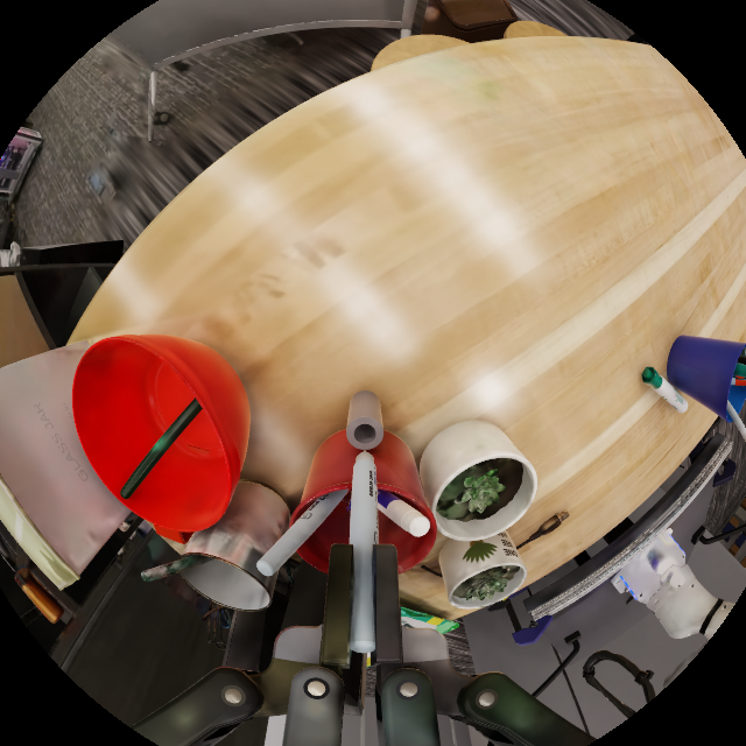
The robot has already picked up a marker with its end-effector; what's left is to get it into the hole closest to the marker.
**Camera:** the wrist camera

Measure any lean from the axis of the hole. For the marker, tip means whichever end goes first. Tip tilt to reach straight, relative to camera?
2° away from the camera.
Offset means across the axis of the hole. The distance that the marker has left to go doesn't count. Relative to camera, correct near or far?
Far
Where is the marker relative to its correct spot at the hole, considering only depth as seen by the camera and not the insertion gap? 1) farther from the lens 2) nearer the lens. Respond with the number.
2
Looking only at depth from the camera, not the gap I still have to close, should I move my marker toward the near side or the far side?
Toward the far side.
